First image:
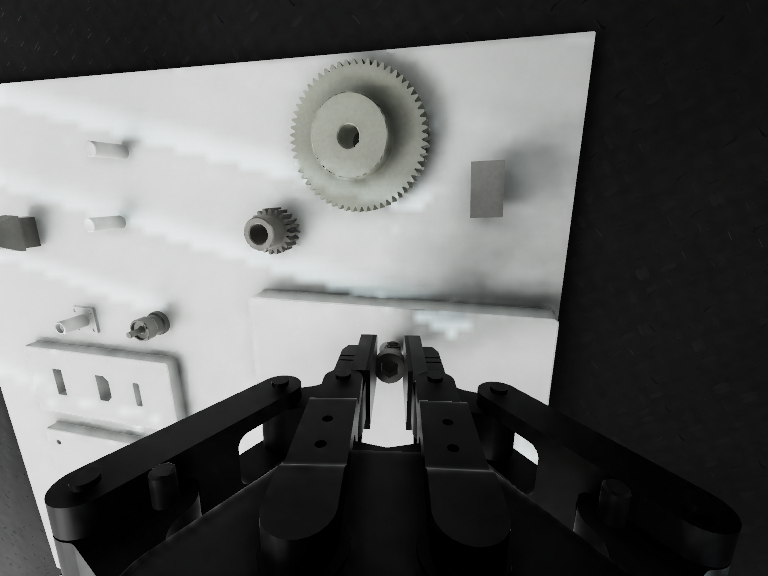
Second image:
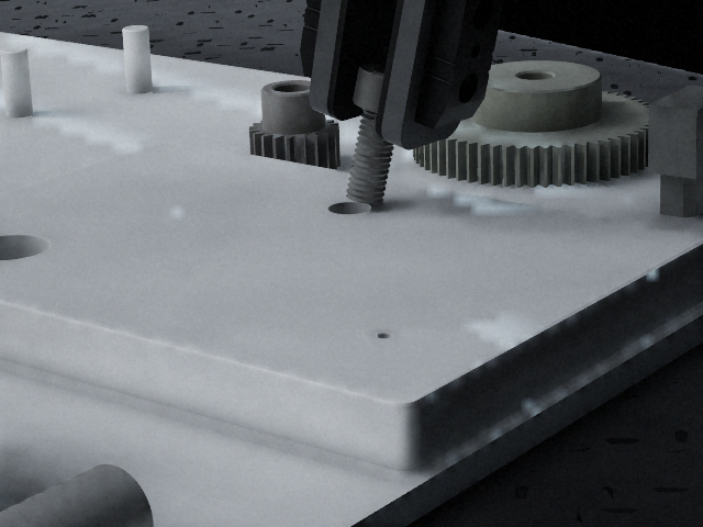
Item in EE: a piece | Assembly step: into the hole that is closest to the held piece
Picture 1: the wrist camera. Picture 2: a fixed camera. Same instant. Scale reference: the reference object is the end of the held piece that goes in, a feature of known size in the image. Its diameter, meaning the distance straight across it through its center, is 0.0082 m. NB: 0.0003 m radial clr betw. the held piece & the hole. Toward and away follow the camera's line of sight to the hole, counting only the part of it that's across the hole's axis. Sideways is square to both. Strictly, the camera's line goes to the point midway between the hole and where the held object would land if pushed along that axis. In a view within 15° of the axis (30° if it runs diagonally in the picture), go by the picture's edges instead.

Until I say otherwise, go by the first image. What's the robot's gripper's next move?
Tilt the piece's tail end 4.7 degrees to the left and 12.0 degrees away from the viewer, pivoting on its leading end. Move the piece 0.0015 m to the left and 0.0028 m away from the viewer. Then guide it straight in.
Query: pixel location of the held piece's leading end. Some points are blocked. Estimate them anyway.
(392, 349)
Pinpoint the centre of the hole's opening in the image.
(388, 350)
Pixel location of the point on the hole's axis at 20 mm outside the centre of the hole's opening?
(378, 369)
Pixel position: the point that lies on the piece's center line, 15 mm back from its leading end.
(391, 358)
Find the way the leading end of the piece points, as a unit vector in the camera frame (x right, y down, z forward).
[0.07, -0.11, 0.99]
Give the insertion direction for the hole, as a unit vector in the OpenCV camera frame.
[0.23, -0.26, 0.94]
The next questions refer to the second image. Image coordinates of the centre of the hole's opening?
(349, 207)
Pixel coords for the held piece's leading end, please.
(364, 198)
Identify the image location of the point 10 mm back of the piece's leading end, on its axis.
(373, 153)
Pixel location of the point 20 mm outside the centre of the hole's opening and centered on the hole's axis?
(346, 117)
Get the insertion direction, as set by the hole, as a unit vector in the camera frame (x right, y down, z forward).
[0.03, 0.95, 0.32]
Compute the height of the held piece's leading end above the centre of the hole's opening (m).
0.0019
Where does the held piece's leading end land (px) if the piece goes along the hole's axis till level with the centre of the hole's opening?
(364, 207)
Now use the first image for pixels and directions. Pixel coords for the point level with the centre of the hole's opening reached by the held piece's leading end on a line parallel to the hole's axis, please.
(393, 347)
